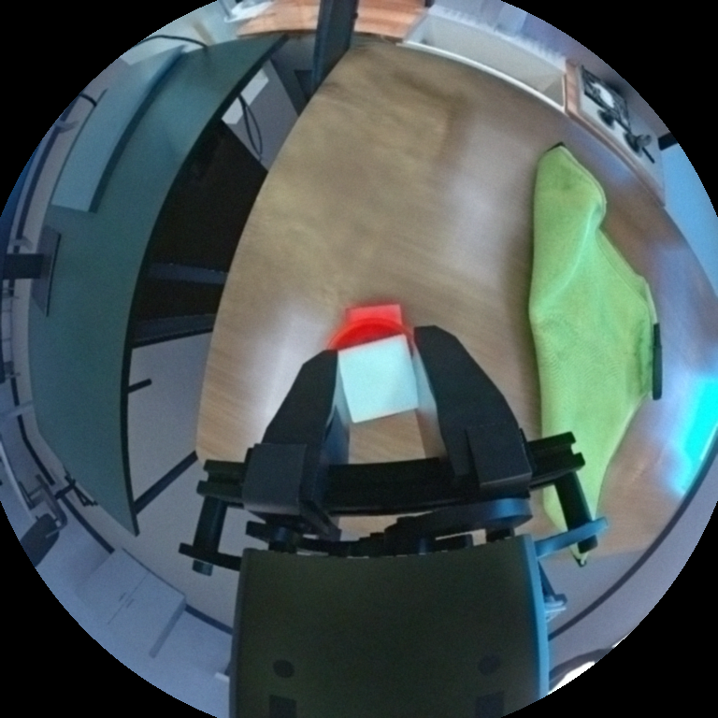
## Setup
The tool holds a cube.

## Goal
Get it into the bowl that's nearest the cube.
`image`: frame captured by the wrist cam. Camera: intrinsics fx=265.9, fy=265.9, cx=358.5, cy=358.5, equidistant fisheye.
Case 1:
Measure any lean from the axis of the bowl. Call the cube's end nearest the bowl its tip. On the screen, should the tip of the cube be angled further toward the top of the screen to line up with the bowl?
Yes
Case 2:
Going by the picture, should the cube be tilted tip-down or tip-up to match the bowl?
tip-up
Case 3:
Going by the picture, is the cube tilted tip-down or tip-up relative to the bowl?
tip-down
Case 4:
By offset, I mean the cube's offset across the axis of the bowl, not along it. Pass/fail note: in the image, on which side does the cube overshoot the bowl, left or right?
Right
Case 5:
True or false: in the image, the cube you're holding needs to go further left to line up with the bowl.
True
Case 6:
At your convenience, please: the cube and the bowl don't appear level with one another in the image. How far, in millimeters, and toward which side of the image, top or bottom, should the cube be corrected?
Toward the bottom, 3.1 mm
